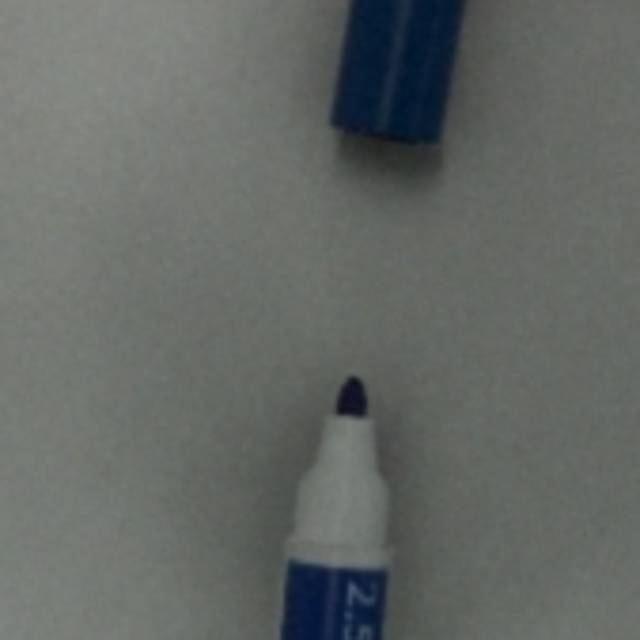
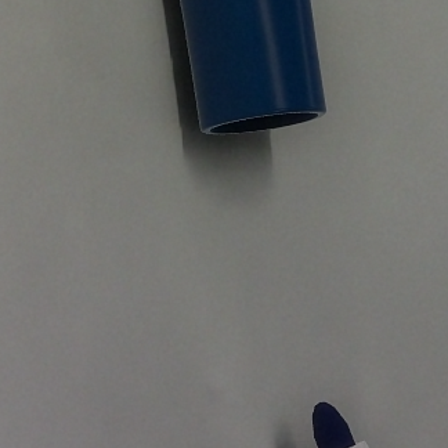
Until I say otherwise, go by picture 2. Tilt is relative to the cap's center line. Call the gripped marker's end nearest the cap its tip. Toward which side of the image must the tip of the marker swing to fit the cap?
Right
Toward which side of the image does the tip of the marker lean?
Left
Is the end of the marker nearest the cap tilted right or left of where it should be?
left
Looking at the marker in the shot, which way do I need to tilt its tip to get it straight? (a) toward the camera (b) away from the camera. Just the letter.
a
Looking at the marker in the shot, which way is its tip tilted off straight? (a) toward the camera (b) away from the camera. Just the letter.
b
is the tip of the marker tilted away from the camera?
yes
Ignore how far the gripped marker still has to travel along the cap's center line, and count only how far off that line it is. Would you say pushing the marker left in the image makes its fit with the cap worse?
No
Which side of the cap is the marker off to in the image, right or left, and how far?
Right, 2 mm
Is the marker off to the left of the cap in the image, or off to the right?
It's off to the right.
